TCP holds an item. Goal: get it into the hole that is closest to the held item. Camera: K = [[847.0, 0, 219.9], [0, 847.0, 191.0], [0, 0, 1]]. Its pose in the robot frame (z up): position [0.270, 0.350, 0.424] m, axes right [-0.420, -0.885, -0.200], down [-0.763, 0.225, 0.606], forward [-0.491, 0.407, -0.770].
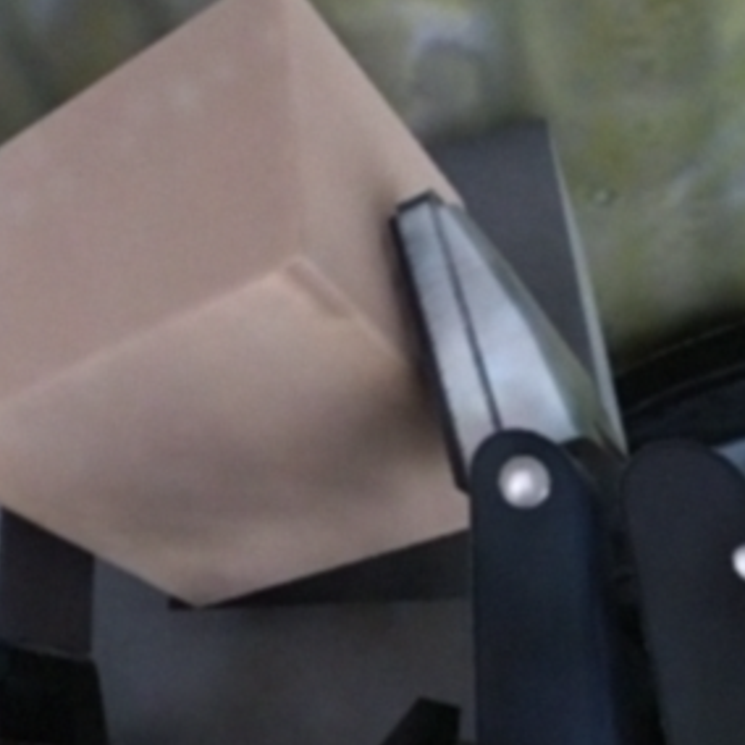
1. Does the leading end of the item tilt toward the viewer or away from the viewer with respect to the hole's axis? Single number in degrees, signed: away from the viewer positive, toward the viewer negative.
4

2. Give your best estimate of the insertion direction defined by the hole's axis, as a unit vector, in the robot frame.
[-1.00, 0.00, 0.00]

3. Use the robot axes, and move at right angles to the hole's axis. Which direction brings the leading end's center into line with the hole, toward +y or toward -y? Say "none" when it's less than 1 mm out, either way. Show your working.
Move to the right ≈ -2.3 mm, along [0.00, -0.88, -0.47]
Move away from the viewer ≈ 2.4 mm, along [0.00, 0.47, -0.88]
y: -2.3 × -0.88 + 2.4 × 0.47 = 3.2 mm
Final answer: +y

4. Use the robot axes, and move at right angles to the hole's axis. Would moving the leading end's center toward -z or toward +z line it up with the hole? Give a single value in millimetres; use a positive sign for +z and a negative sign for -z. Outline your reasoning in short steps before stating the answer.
Move to the right ≈ -2.3 mm, along [0.00, -0.88, -0.47]
Move away from the viewer ≈ 2.4 mm, along [0.00, 0.47, -0.88]
z: -2.3 × -0.47 + 2.4 × -0.88 = -1.0 mm
Final answer: -1.0

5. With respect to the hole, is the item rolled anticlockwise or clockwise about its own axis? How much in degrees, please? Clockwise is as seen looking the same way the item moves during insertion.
Anticlockwise, 6°

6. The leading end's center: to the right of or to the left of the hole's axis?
Right

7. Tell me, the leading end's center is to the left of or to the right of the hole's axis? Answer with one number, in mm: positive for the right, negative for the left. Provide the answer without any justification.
2.3

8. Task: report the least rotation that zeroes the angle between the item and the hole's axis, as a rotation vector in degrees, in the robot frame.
[0, 10, -11]

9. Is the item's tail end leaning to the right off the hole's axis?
No

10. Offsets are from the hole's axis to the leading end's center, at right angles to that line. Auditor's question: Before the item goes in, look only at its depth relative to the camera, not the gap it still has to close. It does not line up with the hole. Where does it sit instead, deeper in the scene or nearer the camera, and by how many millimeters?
Nearer the camera, 2.4 mm

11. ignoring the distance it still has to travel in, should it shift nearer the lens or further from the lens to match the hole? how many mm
further from the lens, 2.4 mm

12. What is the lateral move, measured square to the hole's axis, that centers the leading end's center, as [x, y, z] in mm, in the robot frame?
[0.0, 3.2, -1.0]
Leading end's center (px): (338, 392)
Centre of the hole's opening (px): (350, 442)
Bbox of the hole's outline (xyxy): [166, 296, 542, 610]
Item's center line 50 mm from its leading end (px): (153, 231)
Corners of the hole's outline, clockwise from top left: (230, 346), (510, 296), (542, 595), (166, 610)
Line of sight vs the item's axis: 43°
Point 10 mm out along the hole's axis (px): (331, 407)
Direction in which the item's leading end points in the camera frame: [0.60, 0.59, 0.54]
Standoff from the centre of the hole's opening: 14.9 mm
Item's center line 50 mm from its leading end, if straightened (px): (217, 170)
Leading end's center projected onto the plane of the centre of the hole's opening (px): (366, 445)
